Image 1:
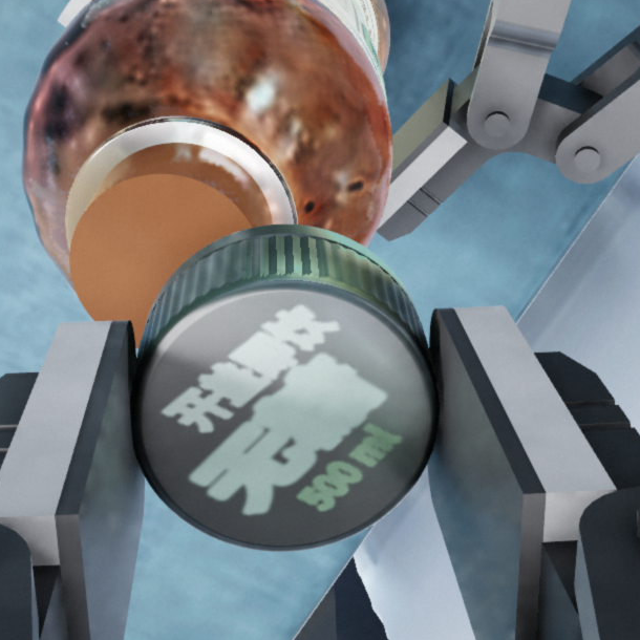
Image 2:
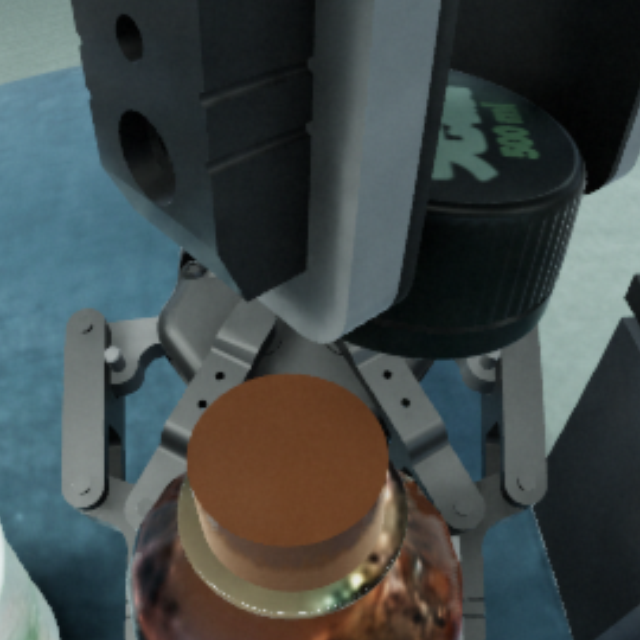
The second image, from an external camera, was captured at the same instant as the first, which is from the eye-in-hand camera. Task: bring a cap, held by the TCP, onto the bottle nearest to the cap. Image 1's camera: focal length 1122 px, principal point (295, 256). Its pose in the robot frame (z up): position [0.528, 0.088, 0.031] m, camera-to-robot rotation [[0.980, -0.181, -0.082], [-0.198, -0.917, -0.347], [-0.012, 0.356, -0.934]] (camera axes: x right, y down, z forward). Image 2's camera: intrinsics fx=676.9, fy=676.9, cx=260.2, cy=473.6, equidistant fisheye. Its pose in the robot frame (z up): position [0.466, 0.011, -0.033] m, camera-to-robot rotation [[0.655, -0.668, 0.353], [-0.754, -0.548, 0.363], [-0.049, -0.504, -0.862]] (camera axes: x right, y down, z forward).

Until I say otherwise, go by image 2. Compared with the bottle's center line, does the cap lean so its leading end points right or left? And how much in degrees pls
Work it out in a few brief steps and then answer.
Leading end at (407, 254)
10 mm back along its center line: (421, 173)
If it were straight, that would be at (417, 175)
The difference has a component of 3.6 px right
At about 10.6 px/mm, that's 3.6 / 10.6 = 0.3 mm
Its tail end leans asin(0.3 / 10) = 2° that way, so its leading end points left
So: left, 2°

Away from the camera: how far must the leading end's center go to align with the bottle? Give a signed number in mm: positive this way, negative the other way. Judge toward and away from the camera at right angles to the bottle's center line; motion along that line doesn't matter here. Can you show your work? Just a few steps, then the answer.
Image 2: leading end at (407, 254), bottle at (287, 452)
Image 1: leading end at (282, 356), bottle at (166, 266)
Let g be the gap along the axis, d the offset away from image 2's camera, and s the offset to the right in image 2
s ≈ 11.7 mm
In image 2 it looks 20.2 mm out along the axis: 0.53 g + 0.84 d - 0.11 s = 20.2
In image 1 it looks 5.3 mm out along the axis: 0.38 g - 0.83 d + 0.4 s = 5.3
Solving: g = 24.2 mm, d = 10.3 mm
So: -10.3

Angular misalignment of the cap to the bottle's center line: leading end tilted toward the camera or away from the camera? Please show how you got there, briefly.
If it were straight, the cap would be seen about 50° from end-on
It's seen about 53° from end-on
Its tail end leans 53 - 50 = 3° away from the camera, so its leading end points toward the camera
So: toward

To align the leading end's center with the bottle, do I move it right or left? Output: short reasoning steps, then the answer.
Leading end at (407, 254), bottle at (287, 452)
Gap along the axis ≈ 24.1 mm
Pushed straight on, it lands at (385, 393)
Its miss has a component of 92.5 px right
Scale that way ≈ 7.88 px/mm
Offset = 92.5 / 7.88 = 11.7 mm
So: left

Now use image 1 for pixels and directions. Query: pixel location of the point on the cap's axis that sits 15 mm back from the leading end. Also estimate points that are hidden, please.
(289, 421)

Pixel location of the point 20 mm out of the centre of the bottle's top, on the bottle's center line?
(144, 331)

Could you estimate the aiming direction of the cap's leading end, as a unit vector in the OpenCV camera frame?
[-0.05, -0.34, 0.94]

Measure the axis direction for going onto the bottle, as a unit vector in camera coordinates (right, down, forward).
[0.01, -0.36, 0.93]

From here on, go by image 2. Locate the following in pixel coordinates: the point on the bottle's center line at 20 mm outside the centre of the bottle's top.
(284, 345)

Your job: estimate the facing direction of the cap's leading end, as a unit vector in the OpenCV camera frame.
[0.01, 0.55, 0.84]

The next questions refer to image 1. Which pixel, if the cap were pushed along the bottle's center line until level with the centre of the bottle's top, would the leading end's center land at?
(287, 274)
